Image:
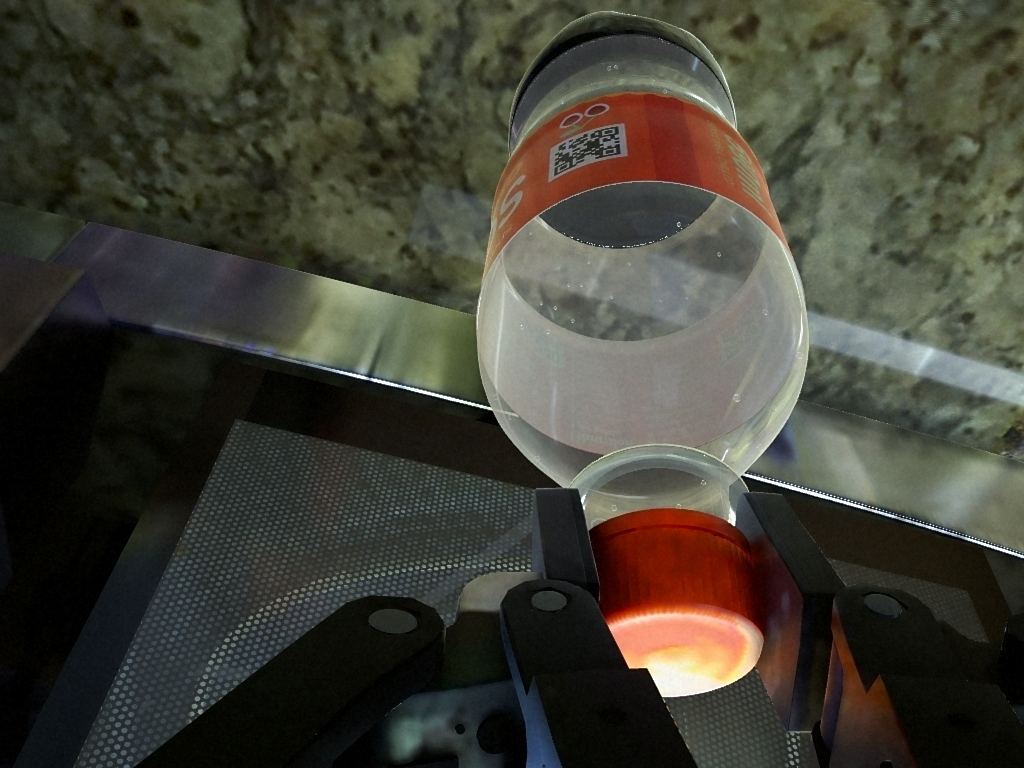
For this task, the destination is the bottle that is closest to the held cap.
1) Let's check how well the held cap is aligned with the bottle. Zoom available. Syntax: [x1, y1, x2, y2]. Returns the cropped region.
[450, 330, 810, 690]
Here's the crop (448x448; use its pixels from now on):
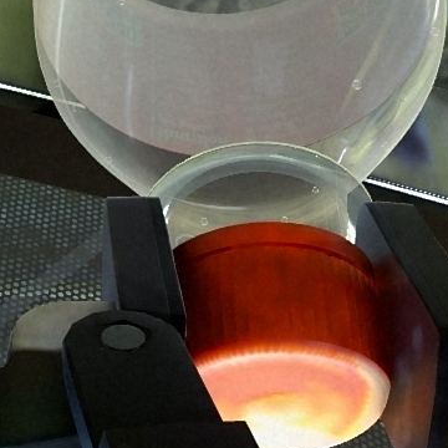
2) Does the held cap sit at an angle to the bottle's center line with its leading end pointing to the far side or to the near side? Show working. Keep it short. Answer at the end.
Leading end at [260, 288]
10 mm back along its center line: [267, 356]
If it were straight, that would be at [266, 347]
The difference has a component of 10.3 px to the far side
At about 5.41 px/mm, that's 10.3 / 5.41 = 1.9 mm
Its rear end leans asin(1.9 / 10) = 11° that way, so its leading end points to the near side
=> Near side
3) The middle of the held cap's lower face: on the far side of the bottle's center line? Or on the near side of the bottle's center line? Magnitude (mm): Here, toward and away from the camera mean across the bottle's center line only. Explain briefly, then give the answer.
Leading end at [260, 288], bottle at [256, 241]
Gap along the axis ≈ 8.9 mm
Pushed straight on, it lands at [256, 240]
Its miss has a component of 1.4 px to the near side
Scale that way ≈ 5.32 px/mm
Offset = 1.4 / 5.32 = 0.3 mm
=> Near side, 0.3 mm
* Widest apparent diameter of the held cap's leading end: 228 px
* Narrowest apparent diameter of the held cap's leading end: 124 px
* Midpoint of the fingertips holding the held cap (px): [249, 263]
